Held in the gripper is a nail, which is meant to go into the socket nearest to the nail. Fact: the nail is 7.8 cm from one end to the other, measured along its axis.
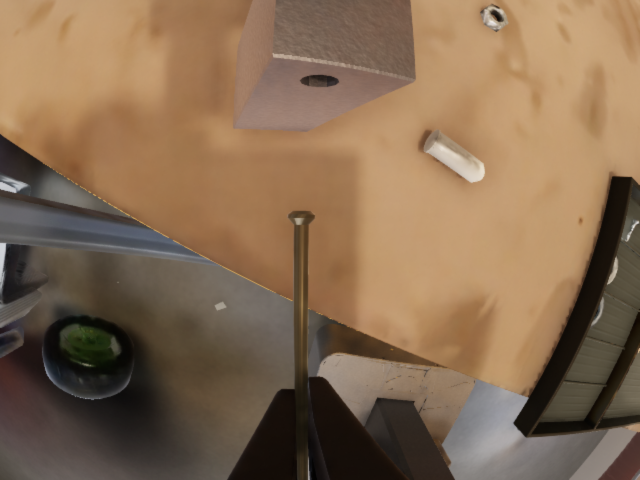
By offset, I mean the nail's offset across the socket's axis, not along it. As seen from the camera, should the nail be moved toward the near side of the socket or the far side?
far
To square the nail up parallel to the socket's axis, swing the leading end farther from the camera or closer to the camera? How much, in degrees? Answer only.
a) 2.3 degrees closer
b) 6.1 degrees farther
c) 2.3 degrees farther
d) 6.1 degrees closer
d
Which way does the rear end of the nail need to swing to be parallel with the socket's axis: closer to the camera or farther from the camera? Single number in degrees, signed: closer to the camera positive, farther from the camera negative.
-6.1
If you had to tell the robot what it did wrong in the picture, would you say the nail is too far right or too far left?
I'd say it's too far left.
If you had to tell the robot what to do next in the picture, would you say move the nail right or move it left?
I'd say move it right.
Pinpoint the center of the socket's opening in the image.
(319, 81)
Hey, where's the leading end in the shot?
(301, 211)
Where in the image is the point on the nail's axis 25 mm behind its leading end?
(300, 350)
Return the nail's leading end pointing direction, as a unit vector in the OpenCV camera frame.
[0.01, -1.00, -0.05]
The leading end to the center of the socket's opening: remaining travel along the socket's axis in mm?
24.1 mm
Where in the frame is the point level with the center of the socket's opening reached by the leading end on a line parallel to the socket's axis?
(303, 74)
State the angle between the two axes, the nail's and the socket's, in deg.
6.1
